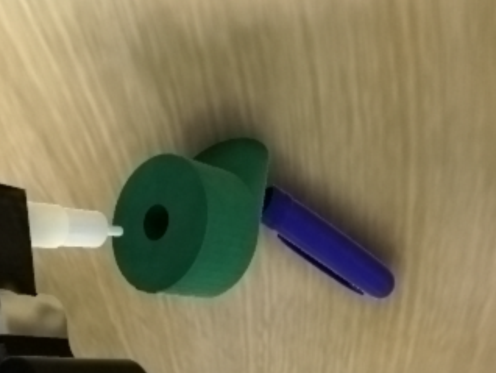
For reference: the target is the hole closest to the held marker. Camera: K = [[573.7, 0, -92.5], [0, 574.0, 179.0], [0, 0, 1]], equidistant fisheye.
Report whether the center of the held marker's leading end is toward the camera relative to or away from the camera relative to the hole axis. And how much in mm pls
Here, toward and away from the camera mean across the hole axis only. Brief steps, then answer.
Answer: Leading end at (121, 231), hole at (155, 222)
Gap along the axis ≈ 7.1 mm
Pushed straight in, it lands at (139, 234)
Its miss has a component of 13.2 px away from the camera
Scale that way ≈ 2.35 px/mm
Offset = 13.2 / 2.35 = 5.6 mm
=> Away, 5.6 mm
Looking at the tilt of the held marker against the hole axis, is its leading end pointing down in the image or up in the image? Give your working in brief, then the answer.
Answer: Leading end at (121, 231)
20 mm back along its center line: (69, 227)
If it were straight, that would be at (65, 220)
The difference has a component of 5.8 px down in the image
At about 3.86 px/mm, that's 5.8 / 3.86 = 1.5 mm
Its back end leans asin(1.5 / 20) = 4° that way, so its leading end points up in the image
=> Up
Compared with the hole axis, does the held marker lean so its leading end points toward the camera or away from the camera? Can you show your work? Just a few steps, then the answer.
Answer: If it were straight, the held marker would be seen about 49° from end-on
It's seen about 43° from end-on
Its back end leans 49 - 43 = 6° toward the camera, so its leading end points away from the camera
=> Away
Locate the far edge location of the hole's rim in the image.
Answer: (143, 220)
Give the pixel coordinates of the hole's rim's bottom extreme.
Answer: (152, 240)
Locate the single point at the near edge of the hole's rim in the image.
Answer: (168, 224)
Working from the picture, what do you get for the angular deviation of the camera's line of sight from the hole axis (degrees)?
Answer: 46°
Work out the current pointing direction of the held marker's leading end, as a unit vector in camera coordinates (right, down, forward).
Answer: [0.90, 0.10, 0.43]
